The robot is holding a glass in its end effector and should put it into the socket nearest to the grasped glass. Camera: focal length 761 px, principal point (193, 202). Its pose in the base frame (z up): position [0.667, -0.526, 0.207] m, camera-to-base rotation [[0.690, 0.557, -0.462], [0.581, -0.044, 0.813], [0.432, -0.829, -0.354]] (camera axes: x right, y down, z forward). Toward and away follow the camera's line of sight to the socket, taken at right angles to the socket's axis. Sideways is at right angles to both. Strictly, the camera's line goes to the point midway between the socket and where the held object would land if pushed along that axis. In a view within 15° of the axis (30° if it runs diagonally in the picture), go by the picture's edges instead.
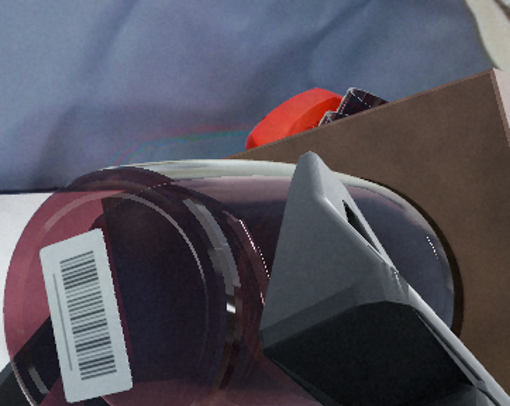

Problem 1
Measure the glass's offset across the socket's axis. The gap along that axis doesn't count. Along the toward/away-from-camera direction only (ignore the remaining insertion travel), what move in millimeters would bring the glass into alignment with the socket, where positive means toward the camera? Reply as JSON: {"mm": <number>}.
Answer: {"mm": -0.8}
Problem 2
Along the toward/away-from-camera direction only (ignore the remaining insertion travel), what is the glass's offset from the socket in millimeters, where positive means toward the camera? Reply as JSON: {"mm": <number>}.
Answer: {"mm": 0.8}
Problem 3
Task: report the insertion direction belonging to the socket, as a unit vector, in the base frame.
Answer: [0.00, 1.00, 0.00]
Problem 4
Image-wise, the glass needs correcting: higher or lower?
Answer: Lower
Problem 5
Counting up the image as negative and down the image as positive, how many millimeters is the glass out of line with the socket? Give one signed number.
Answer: -1.2 mm
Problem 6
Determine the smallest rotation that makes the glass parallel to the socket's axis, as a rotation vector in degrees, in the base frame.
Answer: [9, 0, -1]
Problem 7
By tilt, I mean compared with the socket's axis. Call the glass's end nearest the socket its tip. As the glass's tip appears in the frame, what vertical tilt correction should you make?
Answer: Tip tilted up
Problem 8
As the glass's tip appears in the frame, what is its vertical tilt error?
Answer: Tip tilted down
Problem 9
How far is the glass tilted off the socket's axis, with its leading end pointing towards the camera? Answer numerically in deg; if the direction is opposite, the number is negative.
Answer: -8
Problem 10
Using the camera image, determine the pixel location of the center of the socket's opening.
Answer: (345, 293)
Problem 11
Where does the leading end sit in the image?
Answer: (332, 293)
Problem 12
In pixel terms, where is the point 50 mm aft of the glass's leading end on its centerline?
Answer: (269, 298)
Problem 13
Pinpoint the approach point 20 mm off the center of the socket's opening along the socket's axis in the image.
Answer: (318, 302)
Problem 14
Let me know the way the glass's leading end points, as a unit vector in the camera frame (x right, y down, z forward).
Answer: [0.50, 0.08, 0.86]
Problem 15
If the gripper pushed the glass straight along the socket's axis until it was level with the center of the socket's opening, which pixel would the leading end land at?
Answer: (345, 289)
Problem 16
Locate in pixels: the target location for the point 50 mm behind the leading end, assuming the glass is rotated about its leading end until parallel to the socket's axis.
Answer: (252, 320)
